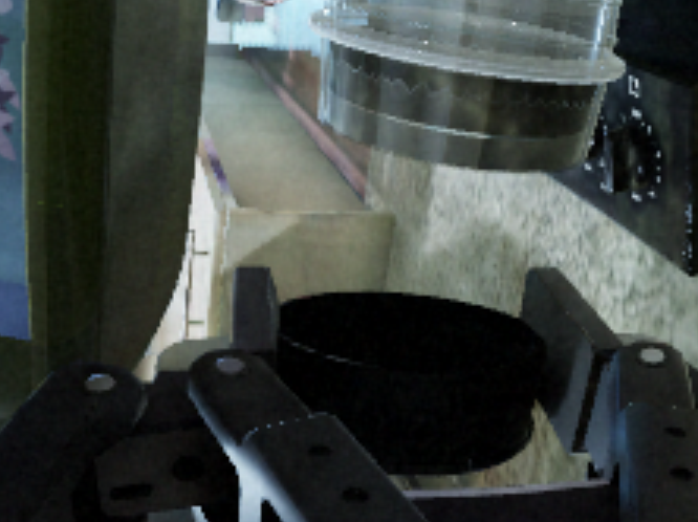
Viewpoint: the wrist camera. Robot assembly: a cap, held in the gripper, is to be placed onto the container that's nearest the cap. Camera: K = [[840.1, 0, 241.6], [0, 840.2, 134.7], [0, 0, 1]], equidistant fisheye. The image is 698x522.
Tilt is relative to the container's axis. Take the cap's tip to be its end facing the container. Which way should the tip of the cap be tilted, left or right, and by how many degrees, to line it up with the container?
Right, 3.8 degrees

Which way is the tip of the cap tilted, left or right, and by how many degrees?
Left, 3.8 degrees

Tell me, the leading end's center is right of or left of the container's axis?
left

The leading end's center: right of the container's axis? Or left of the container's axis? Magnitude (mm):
left, 2.7 mm

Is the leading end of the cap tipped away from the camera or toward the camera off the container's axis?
away

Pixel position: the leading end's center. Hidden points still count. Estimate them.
(406, 326)

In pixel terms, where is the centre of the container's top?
(453, 131)

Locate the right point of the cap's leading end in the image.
(546, 339)

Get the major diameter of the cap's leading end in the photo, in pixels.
283 px

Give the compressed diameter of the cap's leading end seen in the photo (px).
80 px

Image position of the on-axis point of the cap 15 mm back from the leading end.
(397, 398)

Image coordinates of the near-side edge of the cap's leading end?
(394, 371)

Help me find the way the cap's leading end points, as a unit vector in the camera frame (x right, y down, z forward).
[0.07, -1.00, -0.07]

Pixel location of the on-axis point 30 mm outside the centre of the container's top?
(427, 285)

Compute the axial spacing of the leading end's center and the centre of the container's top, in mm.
39.0 mm

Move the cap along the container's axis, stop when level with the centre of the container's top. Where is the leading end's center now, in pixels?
(438, 129)
